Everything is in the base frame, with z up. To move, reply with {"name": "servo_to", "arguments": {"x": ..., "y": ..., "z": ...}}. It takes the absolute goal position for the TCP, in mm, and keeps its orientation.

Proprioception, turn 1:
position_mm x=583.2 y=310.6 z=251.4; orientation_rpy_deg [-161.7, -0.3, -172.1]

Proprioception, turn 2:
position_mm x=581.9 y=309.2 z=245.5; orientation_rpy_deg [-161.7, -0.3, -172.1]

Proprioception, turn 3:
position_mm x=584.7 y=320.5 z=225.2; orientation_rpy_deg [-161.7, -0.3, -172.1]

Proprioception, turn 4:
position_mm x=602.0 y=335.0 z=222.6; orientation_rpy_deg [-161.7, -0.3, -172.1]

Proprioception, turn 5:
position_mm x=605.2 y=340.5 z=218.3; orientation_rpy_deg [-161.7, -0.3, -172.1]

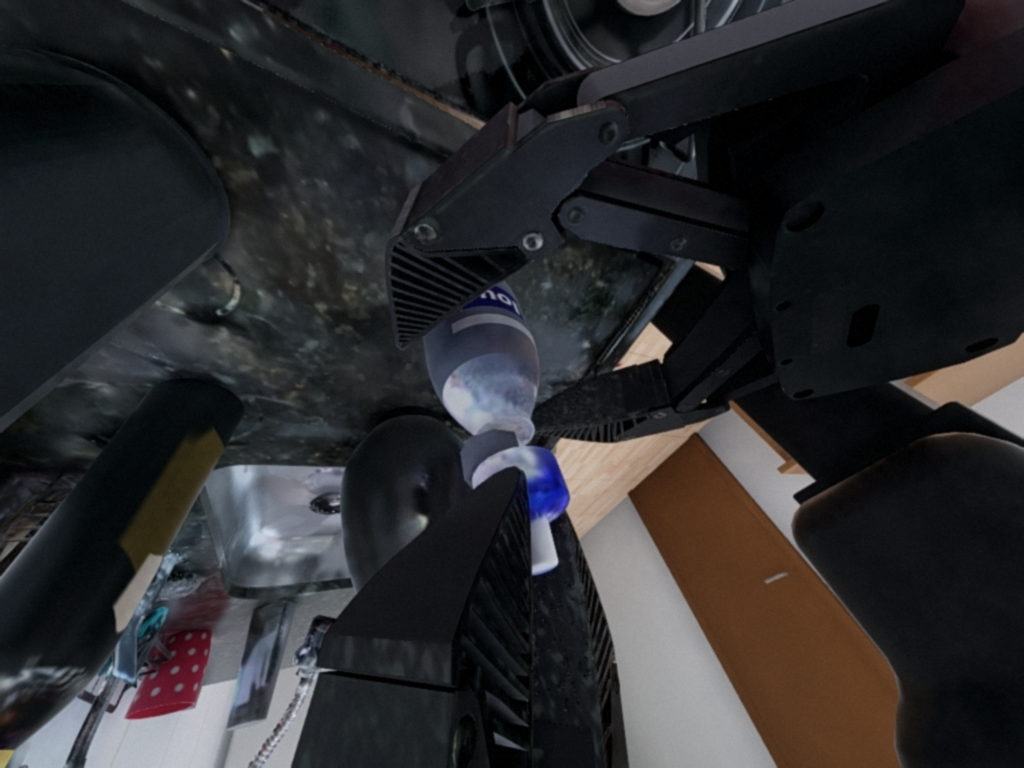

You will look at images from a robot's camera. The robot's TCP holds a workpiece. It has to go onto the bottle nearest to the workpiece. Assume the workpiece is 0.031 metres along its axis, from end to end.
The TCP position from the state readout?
x=605.2 y=340.5 z=218.3
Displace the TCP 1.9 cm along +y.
{"name": "servo_to", "arguments": {"x": 605.2, "y": 359.5, "z": 218.3}}
